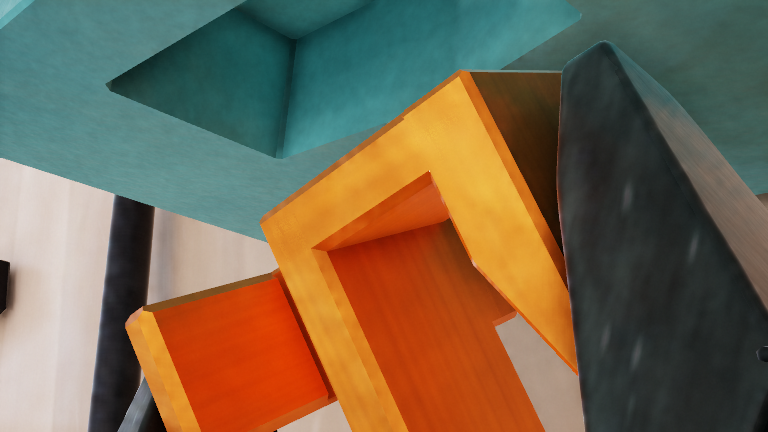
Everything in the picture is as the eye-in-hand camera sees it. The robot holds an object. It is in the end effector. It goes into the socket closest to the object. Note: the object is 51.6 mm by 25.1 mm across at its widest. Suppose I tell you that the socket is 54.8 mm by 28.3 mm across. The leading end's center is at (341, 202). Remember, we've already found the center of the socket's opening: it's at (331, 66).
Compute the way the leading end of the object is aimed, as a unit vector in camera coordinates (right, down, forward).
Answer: [-0.42, -0.89, 0.17]
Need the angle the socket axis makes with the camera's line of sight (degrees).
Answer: 62°
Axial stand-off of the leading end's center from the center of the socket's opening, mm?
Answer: 16.9 mm
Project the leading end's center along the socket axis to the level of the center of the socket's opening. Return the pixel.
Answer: (356, 57)
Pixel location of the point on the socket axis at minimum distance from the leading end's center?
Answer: (316, 208)
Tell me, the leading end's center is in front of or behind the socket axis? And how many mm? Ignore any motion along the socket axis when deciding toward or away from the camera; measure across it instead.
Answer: in front, 2.7 mm
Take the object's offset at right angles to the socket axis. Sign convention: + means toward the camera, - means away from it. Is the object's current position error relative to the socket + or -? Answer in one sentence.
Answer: The error is +.
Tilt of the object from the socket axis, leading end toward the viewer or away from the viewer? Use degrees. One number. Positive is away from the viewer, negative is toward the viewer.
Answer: -5
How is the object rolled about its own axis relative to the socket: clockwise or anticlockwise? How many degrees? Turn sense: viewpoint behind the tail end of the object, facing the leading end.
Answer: clockwise, 2°
